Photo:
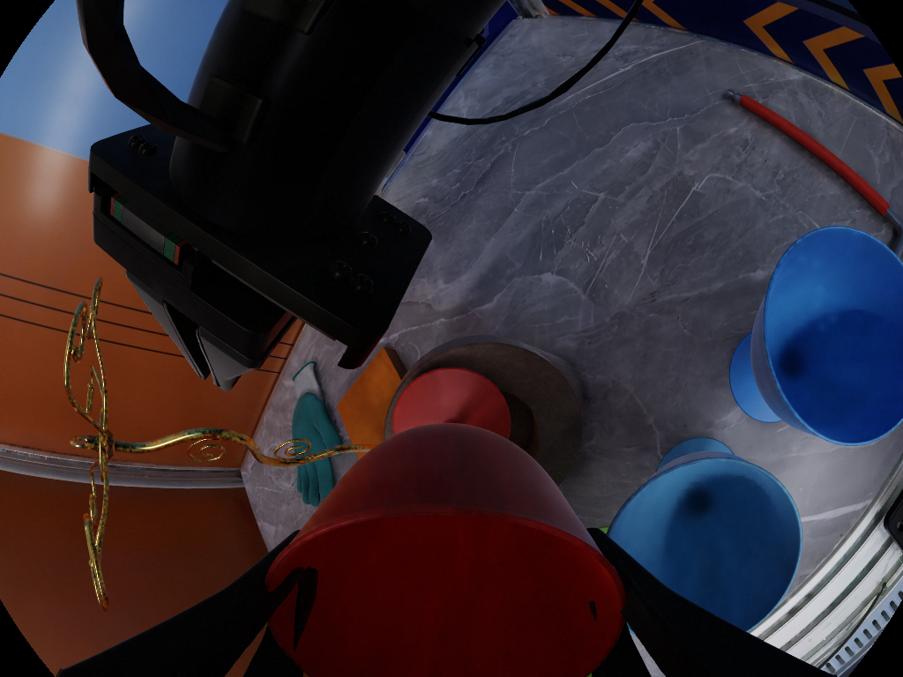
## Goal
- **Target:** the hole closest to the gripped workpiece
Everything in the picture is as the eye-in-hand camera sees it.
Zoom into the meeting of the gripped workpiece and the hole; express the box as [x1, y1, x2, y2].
[170, 177, 670, 677]
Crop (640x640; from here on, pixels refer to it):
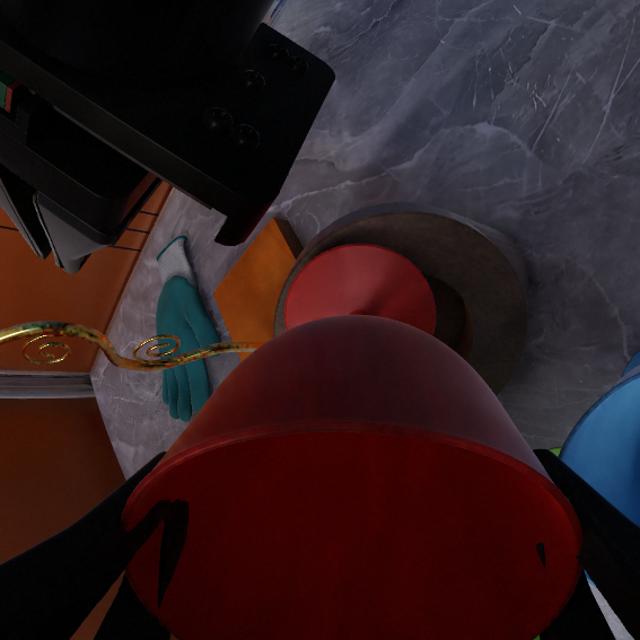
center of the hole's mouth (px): (402, 339)
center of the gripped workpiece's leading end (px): (360, 317)
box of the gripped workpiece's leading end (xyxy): [285, 243, 435, 384]
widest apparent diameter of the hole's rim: 144 px
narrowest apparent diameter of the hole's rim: 126 px
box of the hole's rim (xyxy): [330, 271, 473, 399]
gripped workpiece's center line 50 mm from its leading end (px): (358, 357)
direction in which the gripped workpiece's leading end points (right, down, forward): [0.01, -0.08, 1.00]
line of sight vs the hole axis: 26.9°
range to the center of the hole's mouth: 25.2 cm
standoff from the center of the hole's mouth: 14.8 mm
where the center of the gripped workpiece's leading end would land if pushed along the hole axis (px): (360, 306)
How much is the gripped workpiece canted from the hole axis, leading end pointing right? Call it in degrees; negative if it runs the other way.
-0.4
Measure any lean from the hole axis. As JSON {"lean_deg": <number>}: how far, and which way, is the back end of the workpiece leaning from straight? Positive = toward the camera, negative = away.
{"lean_deg": 5.2}
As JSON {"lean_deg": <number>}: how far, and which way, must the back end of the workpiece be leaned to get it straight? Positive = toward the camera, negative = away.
{"lean_deg": -5.2}
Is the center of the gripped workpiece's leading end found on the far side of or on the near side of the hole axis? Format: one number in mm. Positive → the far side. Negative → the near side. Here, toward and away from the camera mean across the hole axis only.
-21.7
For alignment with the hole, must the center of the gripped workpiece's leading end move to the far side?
yes
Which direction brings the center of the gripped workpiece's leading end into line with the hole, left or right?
right
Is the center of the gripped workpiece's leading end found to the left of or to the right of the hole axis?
left
